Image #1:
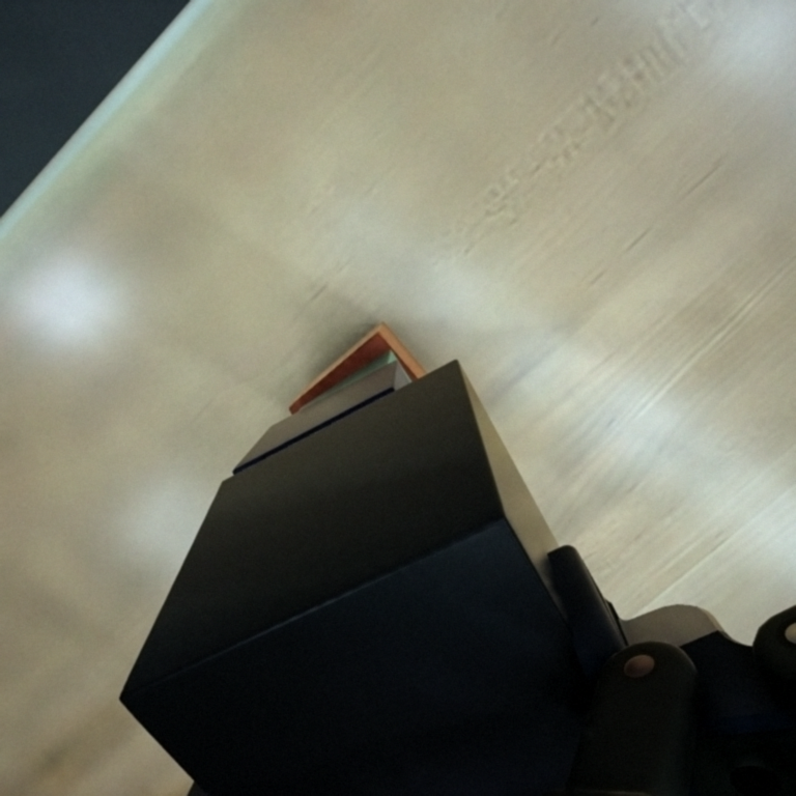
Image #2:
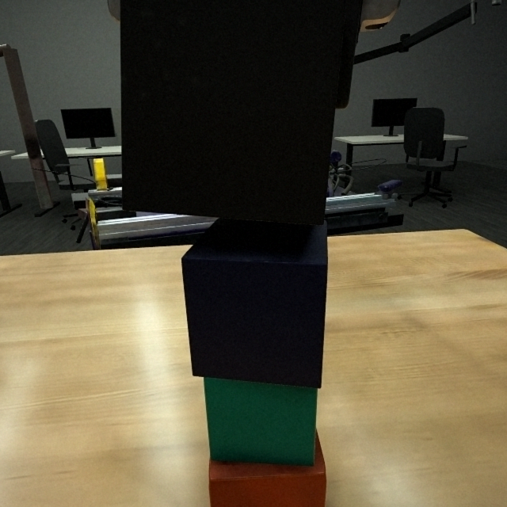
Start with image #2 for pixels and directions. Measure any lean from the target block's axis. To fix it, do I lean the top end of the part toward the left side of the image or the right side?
Left side

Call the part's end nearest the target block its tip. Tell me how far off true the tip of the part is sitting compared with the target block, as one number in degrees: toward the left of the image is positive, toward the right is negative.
5°

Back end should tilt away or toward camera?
toward

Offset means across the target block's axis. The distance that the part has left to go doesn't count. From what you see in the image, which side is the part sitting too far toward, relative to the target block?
The left

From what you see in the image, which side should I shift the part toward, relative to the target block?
The right

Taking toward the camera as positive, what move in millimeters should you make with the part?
8 mm

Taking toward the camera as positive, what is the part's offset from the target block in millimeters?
-8 mm
